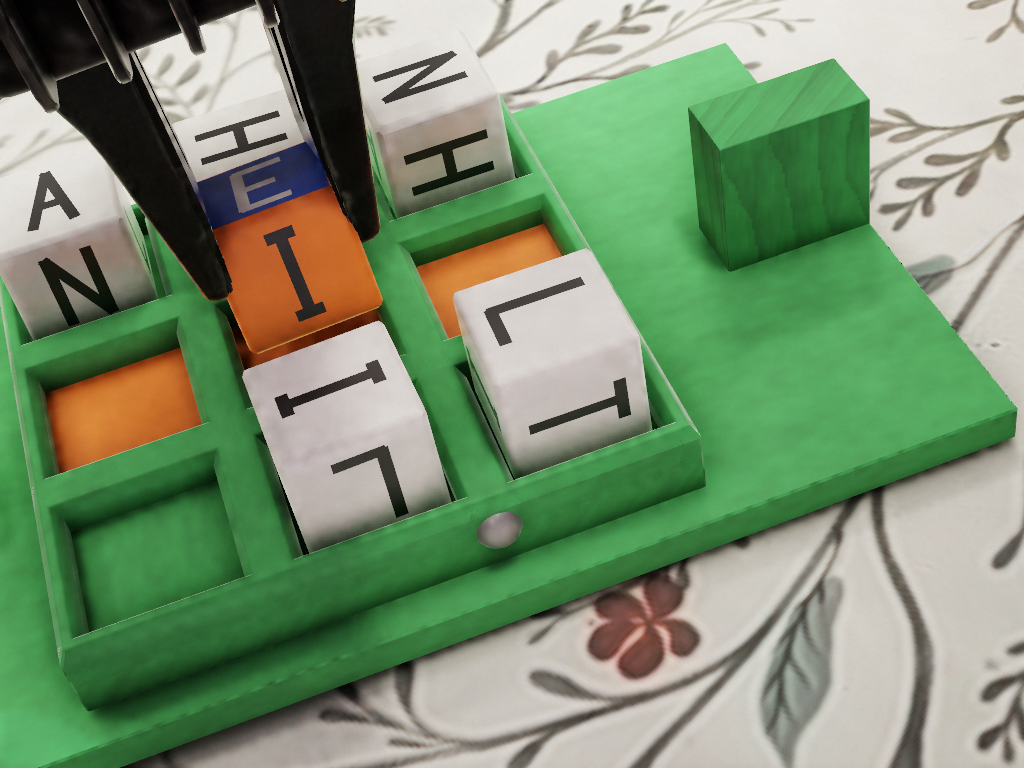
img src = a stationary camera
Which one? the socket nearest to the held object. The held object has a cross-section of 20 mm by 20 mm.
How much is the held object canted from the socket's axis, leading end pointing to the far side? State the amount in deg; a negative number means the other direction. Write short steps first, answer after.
If it were straight, the held object would be seen about 49° from end-on
It's seen about 63° from end-on
Its rear end leans 63 - 49 = 14° to the far side, so its leading end points to the near side
Final answer: -14

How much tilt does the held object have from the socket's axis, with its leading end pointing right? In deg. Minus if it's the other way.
+3

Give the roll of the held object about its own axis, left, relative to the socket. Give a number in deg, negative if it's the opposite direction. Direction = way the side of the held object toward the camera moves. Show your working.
Across its leading end, its midline runs from (245, 327) to (374, 278)
Matched to the socket, that would run from (245, 328) to (373, 277)
So it's rolled about 1° left
Final answer: +1

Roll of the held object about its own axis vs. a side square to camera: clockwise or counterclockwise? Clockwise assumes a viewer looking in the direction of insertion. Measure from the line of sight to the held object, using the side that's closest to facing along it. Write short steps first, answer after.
Across its leading end, its midline runs from (245, 327) to (374, 278)
Square to the camera, that would run from (245, 328) to (373, 277)
So it's rolled about 2° clockwise
Final answer: Clockwise

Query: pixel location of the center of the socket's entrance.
(307, 328)

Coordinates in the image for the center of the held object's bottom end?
(309, 302)

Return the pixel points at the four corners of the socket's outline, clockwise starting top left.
(215, 304), (362, 255), (404, 352), (247, 406)

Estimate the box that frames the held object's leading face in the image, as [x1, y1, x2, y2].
[238, 250, 386, 359]

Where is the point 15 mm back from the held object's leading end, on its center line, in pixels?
(273, 214)

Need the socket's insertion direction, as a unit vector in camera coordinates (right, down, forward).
[0.15, 0.69, 0.71]

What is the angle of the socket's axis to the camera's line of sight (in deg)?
48

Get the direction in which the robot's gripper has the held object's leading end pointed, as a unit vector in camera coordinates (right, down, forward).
[0.28, 0.80, 0.53]

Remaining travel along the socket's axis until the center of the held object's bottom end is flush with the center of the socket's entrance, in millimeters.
4.3 mm

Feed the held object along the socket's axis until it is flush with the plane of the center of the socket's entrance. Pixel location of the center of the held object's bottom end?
(316, 323)

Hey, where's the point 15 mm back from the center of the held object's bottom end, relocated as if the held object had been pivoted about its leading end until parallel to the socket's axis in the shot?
(284, 225)

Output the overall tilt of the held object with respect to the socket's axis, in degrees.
14
